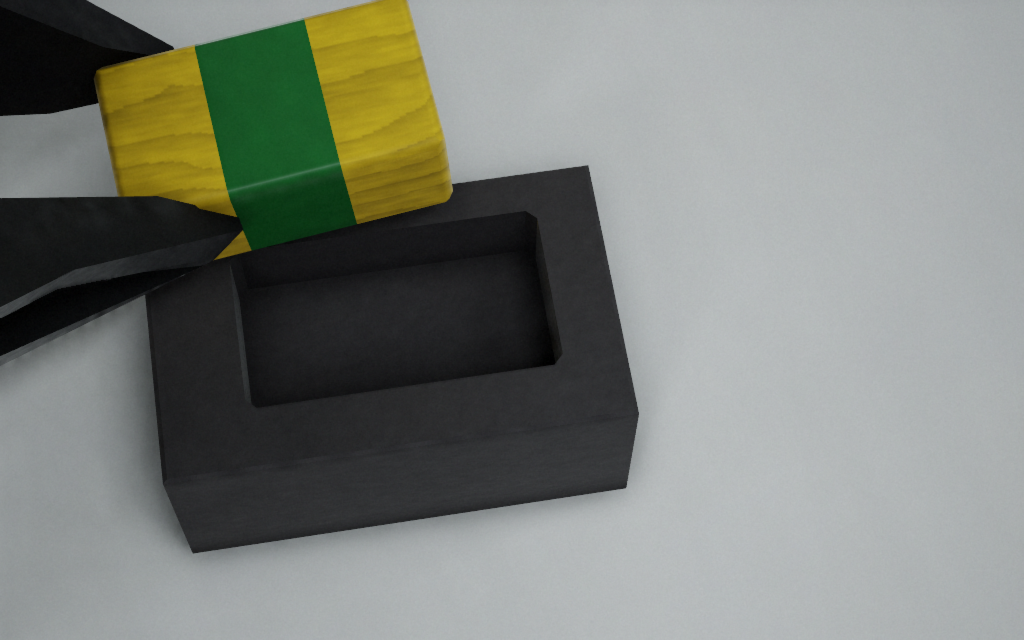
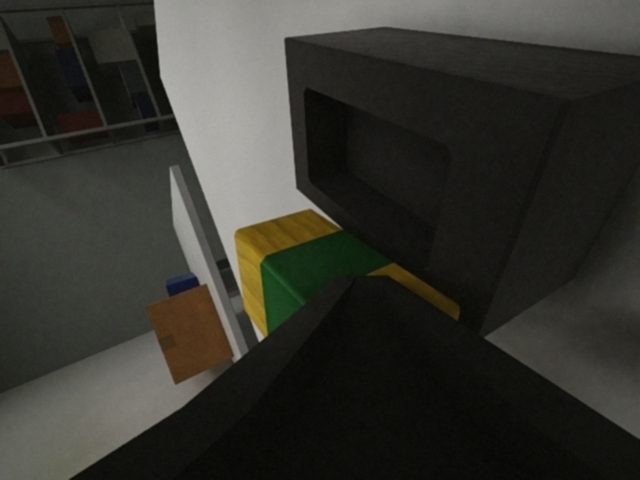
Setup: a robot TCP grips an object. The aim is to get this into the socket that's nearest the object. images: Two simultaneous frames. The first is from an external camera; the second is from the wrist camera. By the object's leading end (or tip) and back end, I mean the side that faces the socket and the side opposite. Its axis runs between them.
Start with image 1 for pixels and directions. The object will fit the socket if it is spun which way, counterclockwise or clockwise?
clockwise
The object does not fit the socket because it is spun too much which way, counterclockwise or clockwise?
counterclockwise
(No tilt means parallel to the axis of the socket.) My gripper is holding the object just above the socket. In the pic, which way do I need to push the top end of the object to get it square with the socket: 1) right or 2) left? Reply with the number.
1
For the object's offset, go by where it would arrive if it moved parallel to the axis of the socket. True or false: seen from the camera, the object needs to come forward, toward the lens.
True
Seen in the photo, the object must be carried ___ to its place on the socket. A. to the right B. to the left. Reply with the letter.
A
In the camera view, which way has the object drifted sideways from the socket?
To the left
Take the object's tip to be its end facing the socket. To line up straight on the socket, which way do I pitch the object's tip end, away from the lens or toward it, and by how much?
Toward the lens, 5°
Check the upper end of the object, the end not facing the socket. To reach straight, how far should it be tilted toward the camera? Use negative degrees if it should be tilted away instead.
-5°
